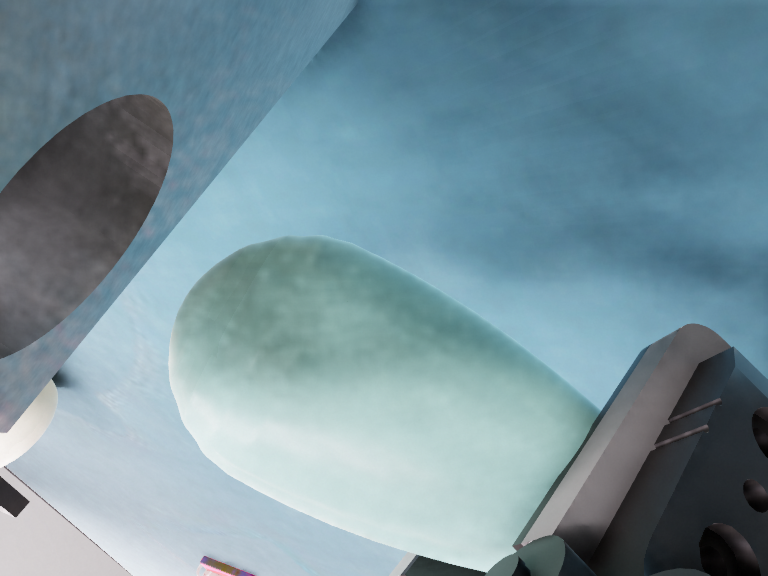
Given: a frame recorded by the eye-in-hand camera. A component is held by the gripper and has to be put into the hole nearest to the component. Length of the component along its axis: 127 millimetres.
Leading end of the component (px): (183, 301)
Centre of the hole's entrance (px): (75, 232)
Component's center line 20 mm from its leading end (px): (334, 378)
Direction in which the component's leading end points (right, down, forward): [-0.87, -0.47, -0.13]
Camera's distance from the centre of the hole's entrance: 7.6 cm
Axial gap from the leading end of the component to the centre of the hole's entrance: 12.3 mm
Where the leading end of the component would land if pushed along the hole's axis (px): (94, 242)

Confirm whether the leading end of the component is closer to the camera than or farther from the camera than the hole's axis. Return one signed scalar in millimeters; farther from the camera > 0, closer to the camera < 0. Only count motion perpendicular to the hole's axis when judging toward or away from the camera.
6.2

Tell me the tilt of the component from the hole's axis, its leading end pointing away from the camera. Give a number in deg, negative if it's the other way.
-4

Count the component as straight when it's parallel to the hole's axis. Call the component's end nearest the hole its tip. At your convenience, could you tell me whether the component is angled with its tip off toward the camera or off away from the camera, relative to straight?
Toward
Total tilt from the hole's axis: 7°
